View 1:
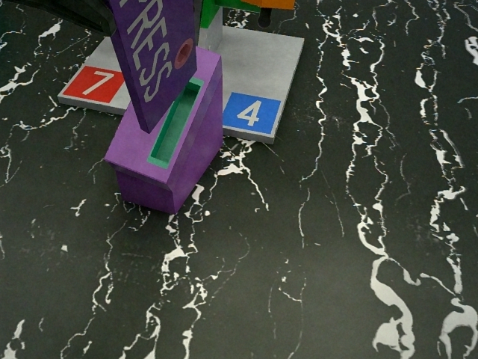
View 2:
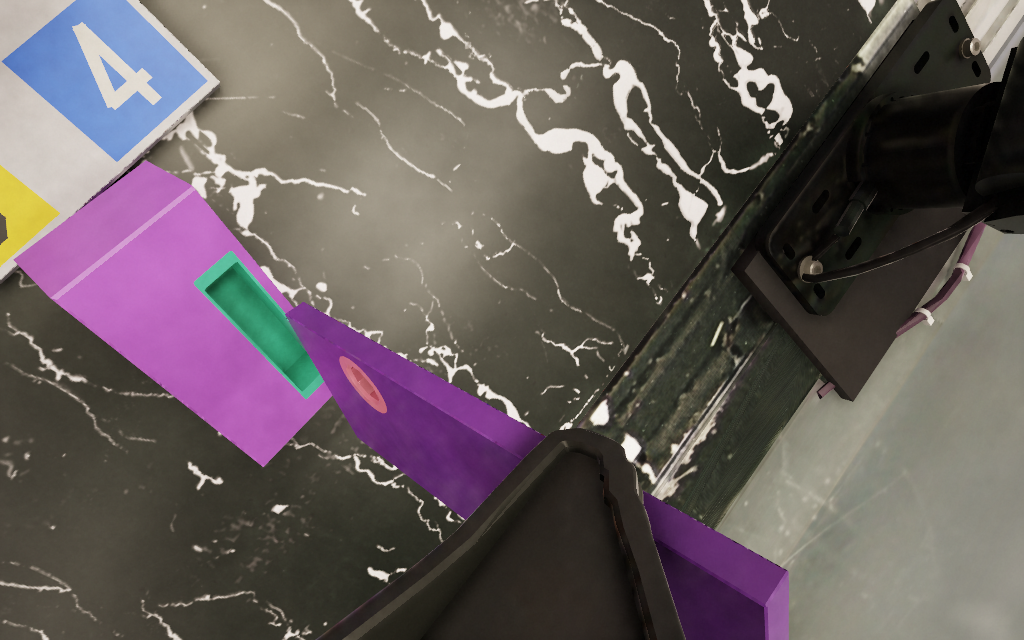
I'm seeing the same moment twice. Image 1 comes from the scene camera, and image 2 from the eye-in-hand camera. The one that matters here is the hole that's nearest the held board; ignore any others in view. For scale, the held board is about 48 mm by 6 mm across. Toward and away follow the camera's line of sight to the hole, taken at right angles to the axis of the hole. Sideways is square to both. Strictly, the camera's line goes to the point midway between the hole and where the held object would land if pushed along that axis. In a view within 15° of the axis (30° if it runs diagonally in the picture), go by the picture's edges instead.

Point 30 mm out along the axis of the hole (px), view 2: [328, 372]
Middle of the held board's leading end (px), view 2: [332, 374]
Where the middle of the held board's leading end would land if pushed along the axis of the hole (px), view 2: [269, 329]
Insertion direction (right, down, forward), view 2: [-0.74, -0.37, 0.56]
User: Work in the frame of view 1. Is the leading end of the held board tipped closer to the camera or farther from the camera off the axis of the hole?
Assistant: Closer
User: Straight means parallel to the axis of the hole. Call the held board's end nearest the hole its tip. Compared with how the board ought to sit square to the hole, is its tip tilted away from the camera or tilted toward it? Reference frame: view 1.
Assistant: Toward it
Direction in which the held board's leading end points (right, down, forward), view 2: [-0.69, -0.28, 0.67]
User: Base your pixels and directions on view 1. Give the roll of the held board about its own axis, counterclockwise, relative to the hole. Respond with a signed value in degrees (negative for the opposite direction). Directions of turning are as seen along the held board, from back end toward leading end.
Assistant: -10
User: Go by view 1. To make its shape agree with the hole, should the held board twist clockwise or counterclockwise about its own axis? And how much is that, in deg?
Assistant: Counterclockwise, 10°
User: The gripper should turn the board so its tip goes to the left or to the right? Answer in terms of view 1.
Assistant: So the tip goes to the right.
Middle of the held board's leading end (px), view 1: [169, 98]
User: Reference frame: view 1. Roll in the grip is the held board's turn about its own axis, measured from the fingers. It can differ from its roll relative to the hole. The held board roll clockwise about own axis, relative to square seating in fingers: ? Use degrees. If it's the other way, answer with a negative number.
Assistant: 1
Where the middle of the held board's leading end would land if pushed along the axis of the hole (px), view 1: [176, 117]
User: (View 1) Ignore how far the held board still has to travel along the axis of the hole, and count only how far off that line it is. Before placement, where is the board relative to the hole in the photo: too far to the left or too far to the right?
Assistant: It's too far to the right.
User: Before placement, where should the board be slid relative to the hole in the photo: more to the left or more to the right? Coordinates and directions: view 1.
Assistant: It should be slid more to the left.
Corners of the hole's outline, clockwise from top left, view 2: [203, 289], [236, 261], [327, 366], [302, 392]
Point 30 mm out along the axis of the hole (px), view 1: [169, 104]
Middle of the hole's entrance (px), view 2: [272, 332]
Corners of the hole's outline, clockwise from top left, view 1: [183, 79], [201, 86], [167, 163], [150, 156]
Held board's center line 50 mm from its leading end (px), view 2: [441, 447]
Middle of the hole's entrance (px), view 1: [175, 120]
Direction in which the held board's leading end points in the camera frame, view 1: [-0.05, 0.33, 0.94]
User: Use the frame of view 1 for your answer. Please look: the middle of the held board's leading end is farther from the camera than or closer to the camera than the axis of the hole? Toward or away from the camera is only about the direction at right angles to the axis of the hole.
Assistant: Farther
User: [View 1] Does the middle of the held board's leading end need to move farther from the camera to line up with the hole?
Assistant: No
